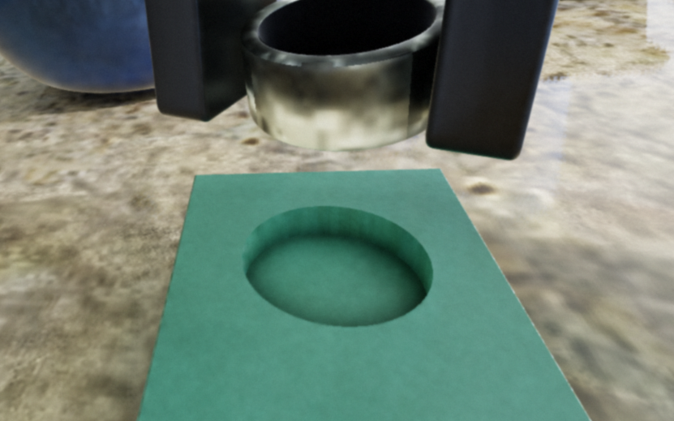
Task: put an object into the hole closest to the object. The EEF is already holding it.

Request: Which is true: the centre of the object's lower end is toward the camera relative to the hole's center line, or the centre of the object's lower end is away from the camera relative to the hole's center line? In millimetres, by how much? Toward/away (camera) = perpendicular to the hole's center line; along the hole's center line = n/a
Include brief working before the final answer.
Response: Leading end at (342, 98), hole at (331, 257)
Gap along the axis ≈ 30.5 mm
Pushed straight in, it lands at (335, 277)
Its miss has a component of 20.0 px toward the camera
Scale that way ≈ 4.11 px/mm
Offset = 20.0 / 4.11 = 4.9 mm
So: Toward, 4.9 mm

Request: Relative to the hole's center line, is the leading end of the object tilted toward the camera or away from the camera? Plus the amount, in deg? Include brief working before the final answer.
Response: If it were straight, the object would be seen about 67° from end-on
It's seen about 60° from end-on
Its tail end leans 67 - 60 = 7° toward the camera, so its leading end points away from the camera
So: Away, 7°

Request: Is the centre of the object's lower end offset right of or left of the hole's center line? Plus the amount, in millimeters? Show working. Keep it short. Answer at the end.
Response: Leading end at (342, 98), hole at (331, 257)
Gap along the axis ≈ 30.5 mm
Pushed straight in, it lands at (335, 277)
Its miss has a component of 4.7 px right
Scale that way ≈ 6.53 px/mm
Offset = 4.7 / 6.53 = 0.7 mm
So: Right, 0.7 mm
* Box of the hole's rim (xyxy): [241, 206, 433, 326]
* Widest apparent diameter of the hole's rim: 192 px
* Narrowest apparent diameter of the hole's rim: 119 px
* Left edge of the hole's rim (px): (242, 248)
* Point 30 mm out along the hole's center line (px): (337, 88)
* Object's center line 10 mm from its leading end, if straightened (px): (345, 21)
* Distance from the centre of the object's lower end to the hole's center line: 4.9 mm
